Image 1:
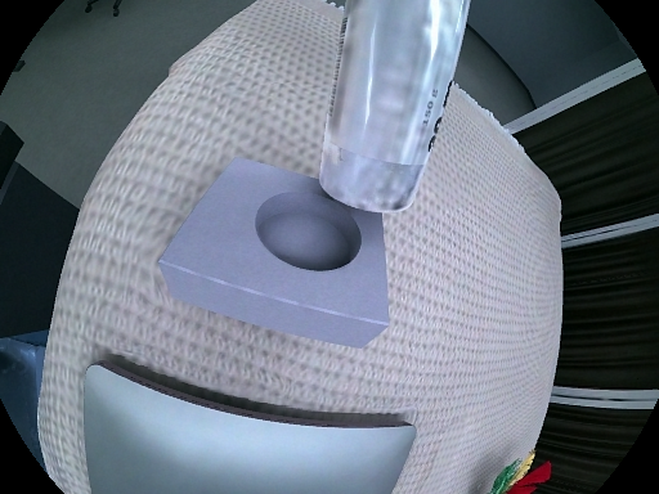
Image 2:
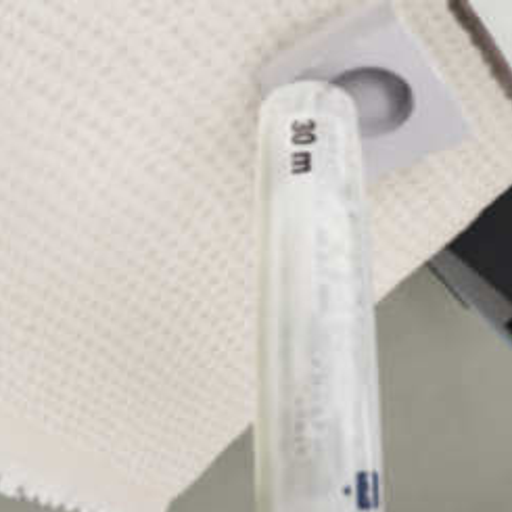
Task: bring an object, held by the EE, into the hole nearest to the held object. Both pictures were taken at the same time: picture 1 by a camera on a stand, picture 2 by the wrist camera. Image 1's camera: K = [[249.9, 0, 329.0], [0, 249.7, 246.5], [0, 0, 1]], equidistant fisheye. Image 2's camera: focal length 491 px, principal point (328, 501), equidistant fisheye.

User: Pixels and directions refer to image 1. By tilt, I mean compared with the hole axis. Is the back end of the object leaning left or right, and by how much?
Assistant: Left, 10.4°
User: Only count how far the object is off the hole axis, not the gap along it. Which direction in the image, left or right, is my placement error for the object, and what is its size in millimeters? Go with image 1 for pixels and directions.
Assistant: Right, 13.6 mm
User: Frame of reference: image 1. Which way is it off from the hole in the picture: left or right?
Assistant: Right
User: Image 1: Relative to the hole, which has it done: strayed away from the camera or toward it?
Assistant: away
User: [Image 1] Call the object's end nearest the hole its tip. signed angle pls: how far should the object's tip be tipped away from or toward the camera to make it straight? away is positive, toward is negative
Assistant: +6.1°
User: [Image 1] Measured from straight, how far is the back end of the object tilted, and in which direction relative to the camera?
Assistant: 6.1°, away from the camera
